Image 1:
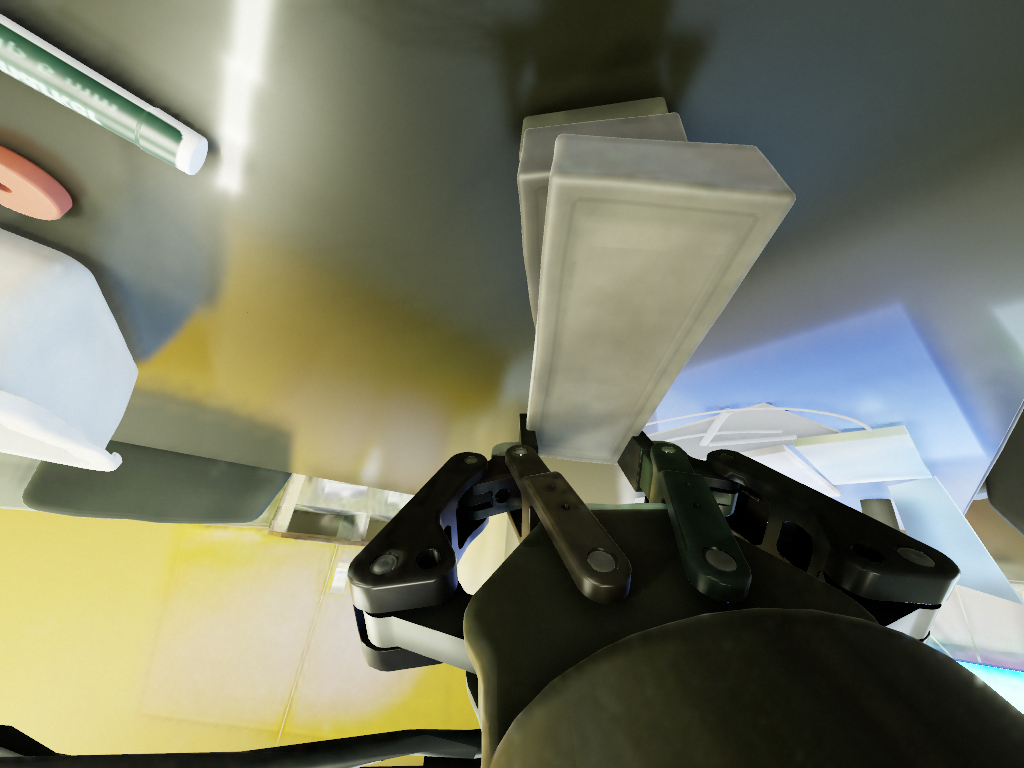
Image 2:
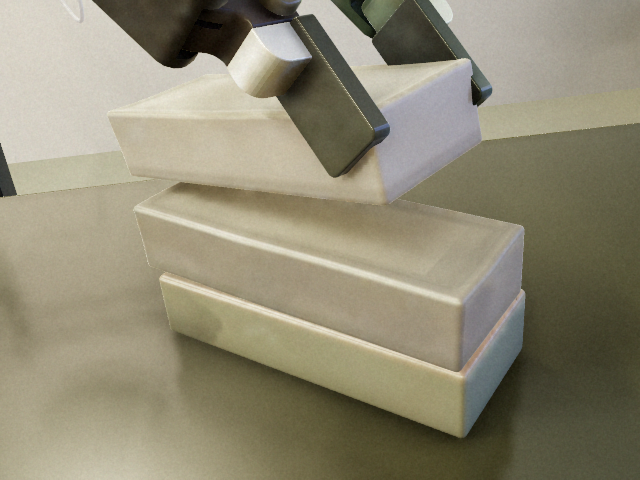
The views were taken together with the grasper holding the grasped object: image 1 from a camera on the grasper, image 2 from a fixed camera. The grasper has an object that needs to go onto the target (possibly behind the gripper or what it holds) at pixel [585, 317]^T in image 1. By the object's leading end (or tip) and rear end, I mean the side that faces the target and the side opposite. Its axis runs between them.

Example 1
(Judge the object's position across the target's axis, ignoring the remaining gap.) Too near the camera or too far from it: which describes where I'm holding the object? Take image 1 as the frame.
Too near the camera.

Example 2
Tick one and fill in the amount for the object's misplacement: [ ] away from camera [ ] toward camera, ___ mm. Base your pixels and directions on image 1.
Toward camera, 11.4 mm

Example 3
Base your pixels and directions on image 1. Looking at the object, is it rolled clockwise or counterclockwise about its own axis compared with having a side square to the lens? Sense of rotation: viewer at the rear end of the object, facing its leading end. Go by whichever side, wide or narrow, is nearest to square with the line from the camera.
clockwise

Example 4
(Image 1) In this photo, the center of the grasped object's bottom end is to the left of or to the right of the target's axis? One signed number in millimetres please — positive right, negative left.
+4.3

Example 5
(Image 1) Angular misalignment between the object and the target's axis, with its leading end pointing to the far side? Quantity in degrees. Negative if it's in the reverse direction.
+10

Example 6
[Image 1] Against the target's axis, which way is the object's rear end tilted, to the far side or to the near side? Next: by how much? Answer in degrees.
near side, 10 degrees

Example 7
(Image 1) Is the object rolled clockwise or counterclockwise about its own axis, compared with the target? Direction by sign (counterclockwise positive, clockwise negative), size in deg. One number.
-8

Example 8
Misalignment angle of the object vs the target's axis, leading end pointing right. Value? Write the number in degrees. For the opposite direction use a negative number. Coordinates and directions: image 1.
-1
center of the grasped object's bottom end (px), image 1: (596, 331)
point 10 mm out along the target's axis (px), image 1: (586, 336)
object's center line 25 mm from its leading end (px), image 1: (600, 381)
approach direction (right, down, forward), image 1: [0.08, -0.89, 0.45]
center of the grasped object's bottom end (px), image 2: (285, 162)
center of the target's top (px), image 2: (313, 215)
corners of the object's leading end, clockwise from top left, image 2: (130, 178), (223, 133), (485, 142), (386, 208)
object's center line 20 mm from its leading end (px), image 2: (270, 105)
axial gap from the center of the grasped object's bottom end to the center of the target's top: 16.3 mm
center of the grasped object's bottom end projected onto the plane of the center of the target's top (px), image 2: (291, 204)
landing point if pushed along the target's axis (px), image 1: (595, 299)

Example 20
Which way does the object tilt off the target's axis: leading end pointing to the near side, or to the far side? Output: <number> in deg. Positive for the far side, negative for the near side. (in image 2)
-6

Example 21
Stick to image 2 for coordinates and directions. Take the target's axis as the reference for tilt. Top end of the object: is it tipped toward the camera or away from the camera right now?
away

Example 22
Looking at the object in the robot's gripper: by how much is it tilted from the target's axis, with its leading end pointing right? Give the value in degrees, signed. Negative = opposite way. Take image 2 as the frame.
+8
